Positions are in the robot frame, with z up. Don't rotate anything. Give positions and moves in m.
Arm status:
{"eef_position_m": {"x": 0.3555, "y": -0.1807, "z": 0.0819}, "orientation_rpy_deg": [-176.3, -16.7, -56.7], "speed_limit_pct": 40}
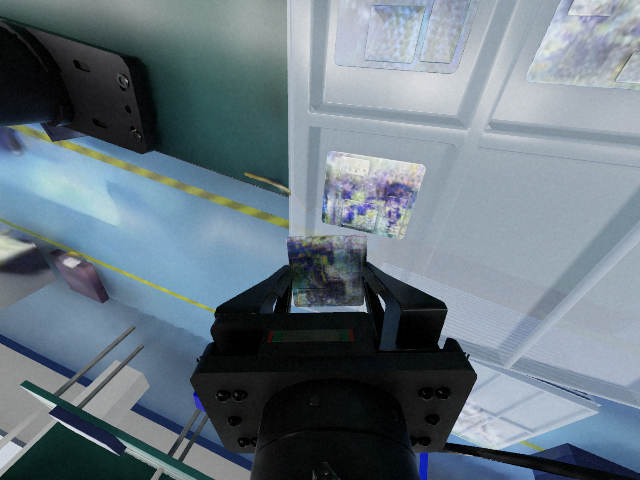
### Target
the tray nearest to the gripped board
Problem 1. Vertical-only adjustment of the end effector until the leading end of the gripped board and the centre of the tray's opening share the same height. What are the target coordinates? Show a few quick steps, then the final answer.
Now at {"x": 0.3555, "y": -0.1807, "z": 0.0819}
Move by {"x": 0.0000, "y": 0.0000, "z": -0.0177}
x: 0.3555 + 0.0000 = 0.3555
y: -0.1807 + 0.0000 = -0.1807
z: 0.0819 - 0.0177 = 0.0642
Answer: {"x": 0.3555, "y": -0.1807, "z": 0.0642}

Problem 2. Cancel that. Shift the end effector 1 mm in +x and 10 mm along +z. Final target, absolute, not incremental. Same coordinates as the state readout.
{"x": 0.3565, "y": -0.1807, "z": 0.0919}

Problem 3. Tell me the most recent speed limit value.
40%
